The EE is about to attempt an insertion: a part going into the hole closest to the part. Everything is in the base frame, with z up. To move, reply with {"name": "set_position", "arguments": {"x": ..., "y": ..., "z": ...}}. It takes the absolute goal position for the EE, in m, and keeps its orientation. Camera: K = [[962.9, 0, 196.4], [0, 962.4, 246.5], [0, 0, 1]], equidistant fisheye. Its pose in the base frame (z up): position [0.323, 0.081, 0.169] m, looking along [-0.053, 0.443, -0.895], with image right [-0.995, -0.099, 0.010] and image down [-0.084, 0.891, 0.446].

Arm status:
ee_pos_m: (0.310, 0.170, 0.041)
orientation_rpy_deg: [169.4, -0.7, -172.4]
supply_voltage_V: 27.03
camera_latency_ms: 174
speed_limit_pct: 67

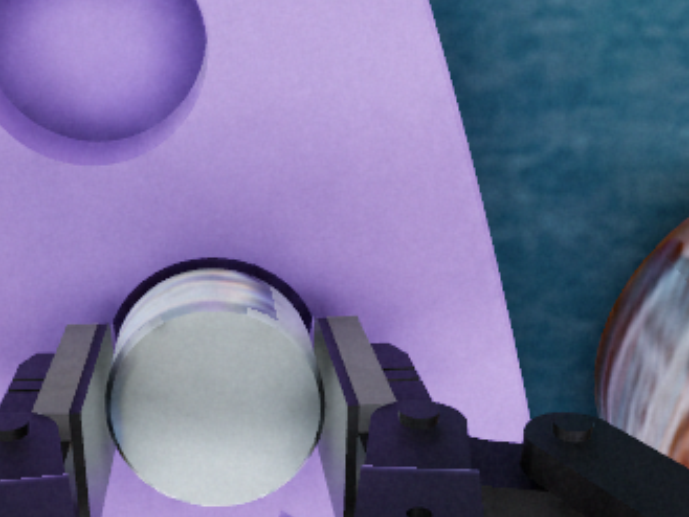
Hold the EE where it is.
{"name": "set_position", "arguments": {"x": 0.310, "y": 0.170, "z": 0.041}}
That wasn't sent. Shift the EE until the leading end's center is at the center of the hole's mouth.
{"name": "set_position", "arguments": {"x": 0.310, "y": 0.170, "z": 0.037}}
